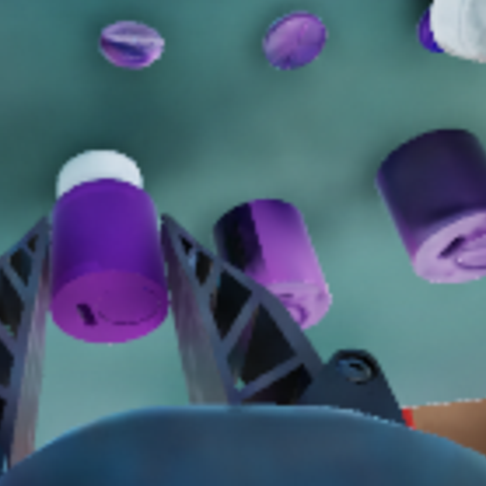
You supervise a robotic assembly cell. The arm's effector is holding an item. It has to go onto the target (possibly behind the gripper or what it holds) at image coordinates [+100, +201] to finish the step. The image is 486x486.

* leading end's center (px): [103, 217]
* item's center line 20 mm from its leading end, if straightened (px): [107, 278]
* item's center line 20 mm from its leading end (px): [107, 276]
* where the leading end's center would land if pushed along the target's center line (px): [101, 194]
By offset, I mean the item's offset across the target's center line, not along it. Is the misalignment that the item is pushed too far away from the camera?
No
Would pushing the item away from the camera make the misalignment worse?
No
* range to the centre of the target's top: 17.4 cm
